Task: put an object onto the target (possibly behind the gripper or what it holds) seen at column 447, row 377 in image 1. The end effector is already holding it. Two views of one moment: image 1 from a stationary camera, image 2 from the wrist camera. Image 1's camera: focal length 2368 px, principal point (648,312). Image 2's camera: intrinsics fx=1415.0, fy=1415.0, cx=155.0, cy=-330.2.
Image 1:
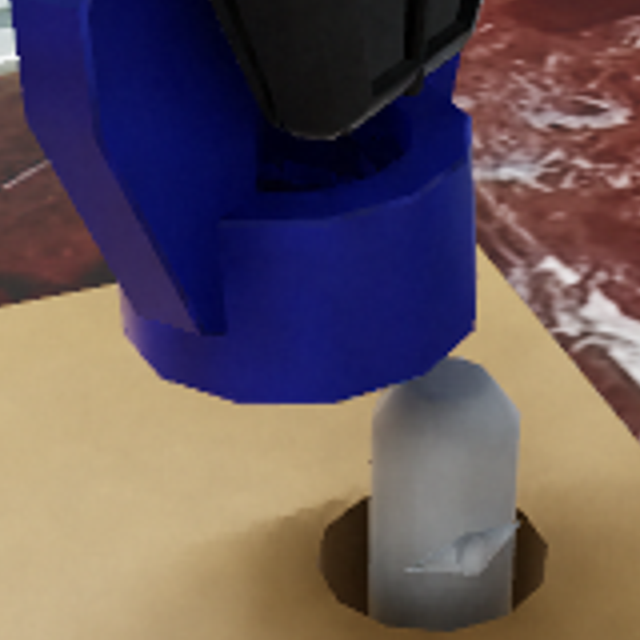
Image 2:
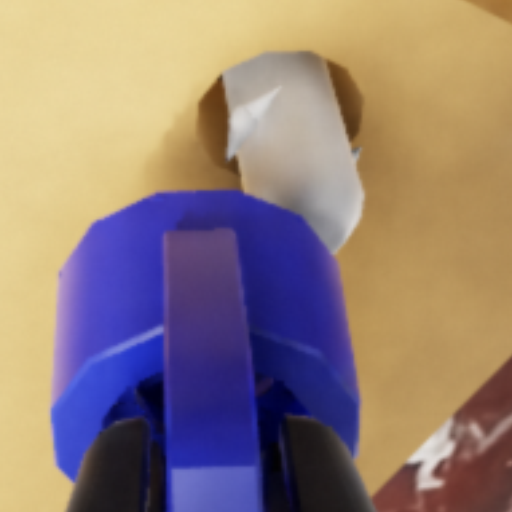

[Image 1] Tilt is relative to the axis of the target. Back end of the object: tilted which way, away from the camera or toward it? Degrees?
Away from the camera, 3°
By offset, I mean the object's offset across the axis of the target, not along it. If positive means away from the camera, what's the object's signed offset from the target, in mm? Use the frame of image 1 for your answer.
+3 mm
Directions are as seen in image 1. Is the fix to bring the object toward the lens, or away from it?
Toward the lens, 3 mm.
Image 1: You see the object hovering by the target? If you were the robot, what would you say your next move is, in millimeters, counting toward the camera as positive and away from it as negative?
+3 mm
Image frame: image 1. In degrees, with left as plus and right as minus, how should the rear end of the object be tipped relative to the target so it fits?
-3°
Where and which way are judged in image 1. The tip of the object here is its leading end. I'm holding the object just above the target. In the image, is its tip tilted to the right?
Yes
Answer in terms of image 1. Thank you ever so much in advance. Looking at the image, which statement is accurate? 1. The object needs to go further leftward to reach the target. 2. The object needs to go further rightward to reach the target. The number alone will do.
2
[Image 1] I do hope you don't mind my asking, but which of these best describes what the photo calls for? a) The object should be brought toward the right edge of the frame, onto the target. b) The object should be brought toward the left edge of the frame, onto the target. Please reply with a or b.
a
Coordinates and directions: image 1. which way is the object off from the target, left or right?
left
